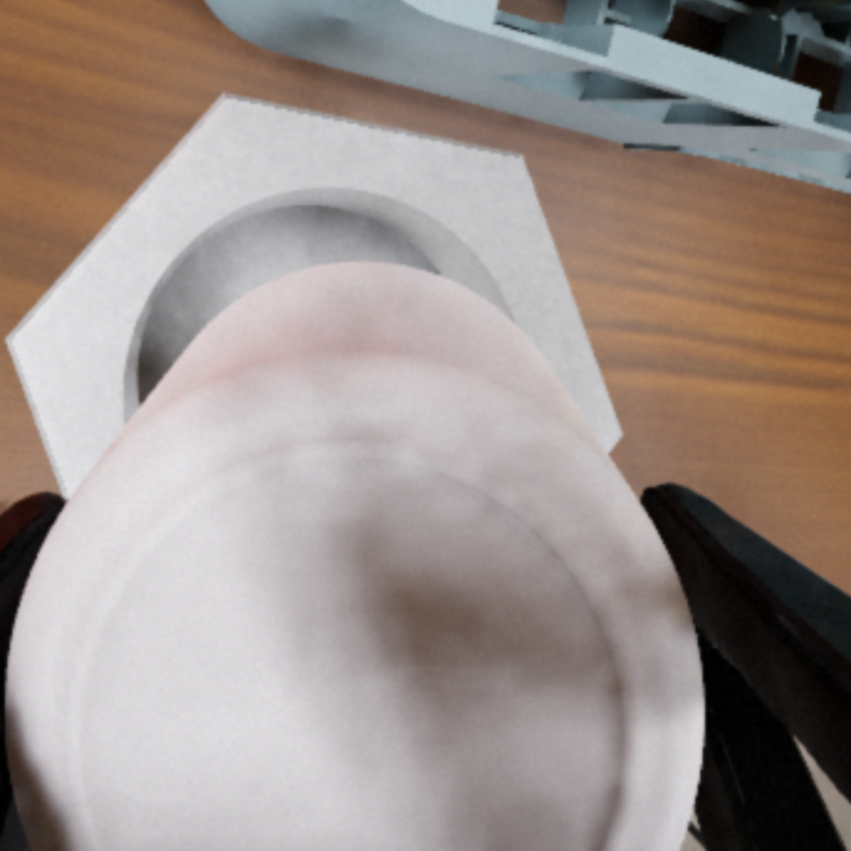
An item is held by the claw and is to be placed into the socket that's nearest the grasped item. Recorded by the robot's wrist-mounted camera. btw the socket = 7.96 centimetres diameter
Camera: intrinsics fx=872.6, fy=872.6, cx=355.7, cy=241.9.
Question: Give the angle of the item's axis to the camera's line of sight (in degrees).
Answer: 13

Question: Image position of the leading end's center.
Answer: (361, 481)

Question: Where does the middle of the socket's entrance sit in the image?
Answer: (332, 389)

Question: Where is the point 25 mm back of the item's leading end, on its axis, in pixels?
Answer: (360, 520)

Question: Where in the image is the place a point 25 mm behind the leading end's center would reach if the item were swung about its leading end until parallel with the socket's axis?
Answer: (392, 519)

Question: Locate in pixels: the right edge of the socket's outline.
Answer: (525, 386)

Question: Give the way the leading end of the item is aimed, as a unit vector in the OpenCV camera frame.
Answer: [0.01, 0.05, 1.00]

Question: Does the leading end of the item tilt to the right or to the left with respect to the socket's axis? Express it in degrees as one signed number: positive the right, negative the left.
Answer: 11

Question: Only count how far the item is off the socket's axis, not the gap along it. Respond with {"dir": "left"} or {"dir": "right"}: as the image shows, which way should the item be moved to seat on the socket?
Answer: {"dir": "left"}

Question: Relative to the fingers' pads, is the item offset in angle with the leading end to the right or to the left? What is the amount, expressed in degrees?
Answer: 1° right

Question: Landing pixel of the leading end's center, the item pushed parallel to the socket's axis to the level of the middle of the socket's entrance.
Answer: (343, 459)

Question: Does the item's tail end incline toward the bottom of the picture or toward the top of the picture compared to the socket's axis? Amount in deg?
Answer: 0°

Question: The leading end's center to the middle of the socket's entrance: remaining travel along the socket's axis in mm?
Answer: Unclear from nearly end-on: roughly 13 to 32 mm. A side view would help.

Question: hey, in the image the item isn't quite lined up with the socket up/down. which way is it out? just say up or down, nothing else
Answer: down

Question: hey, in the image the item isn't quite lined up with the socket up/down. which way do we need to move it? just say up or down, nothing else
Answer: up
